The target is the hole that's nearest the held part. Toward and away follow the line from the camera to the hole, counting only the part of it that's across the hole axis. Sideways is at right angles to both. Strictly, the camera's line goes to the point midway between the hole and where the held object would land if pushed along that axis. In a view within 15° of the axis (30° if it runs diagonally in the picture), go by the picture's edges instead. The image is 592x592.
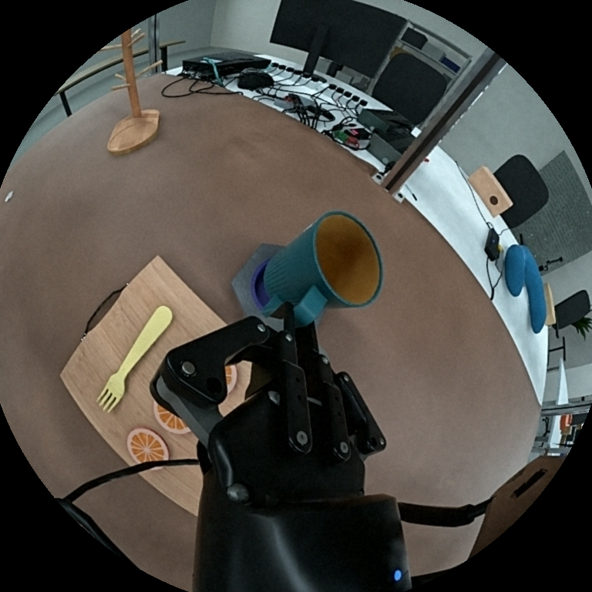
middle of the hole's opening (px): [285, 287]
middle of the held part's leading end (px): [290, 282]
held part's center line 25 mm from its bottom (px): [303, 276]
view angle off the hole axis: 23°
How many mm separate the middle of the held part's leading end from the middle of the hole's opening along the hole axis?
Can't tell exactly at this size: about 6 to 33 mm. A closer look would help.
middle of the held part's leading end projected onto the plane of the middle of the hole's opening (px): [288, 286]
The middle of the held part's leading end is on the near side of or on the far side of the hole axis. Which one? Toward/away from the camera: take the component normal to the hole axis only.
far side
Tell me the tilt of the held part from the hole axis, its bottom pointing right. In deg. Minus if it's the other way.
-19
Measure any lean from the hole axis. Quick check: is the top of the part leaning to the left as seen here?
No.
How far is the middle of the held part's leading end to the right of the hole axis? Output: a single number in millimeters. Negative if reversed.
1.7
